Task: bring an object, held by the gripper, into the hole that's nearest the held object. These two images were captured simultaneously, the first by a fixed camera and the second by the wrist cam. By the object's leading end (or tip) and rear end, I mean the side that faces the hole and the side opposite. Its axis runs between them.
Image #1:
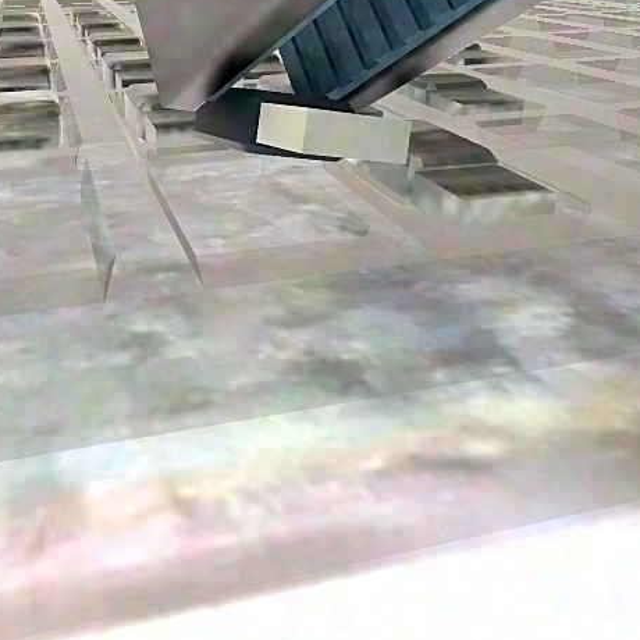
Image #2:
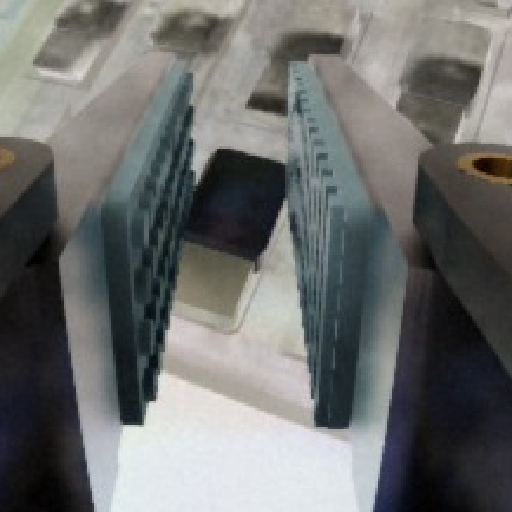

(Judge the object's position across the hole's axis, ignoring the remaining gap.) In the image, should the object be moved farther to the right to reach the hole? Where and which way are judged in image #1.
No

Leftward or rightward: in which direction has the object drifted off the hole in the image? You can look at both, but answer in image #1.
Rightward

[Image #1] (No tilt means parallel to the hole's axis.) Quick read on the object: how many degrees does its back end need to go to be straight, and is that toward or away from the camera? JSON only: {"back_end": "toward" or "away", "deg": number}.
{"back_end": "toward", "deg": 14}

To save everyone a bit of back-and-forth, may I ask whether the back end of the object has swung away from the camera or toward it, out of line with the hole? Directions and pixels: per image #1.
Away

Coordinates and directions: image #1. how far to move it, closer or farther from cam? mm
farther, 2.4 mm

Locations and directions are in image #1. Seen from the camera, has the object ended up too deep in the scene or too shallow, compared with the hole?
Too shallow

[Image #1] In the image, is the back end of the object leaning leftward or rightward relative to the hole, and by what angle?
Rightward, 7°

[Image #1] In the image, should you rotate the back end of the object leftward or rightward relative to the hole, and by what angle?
Leftward, 7°

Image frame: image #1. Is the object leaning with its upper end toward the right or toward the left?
Its upper end is leaning toward the right.
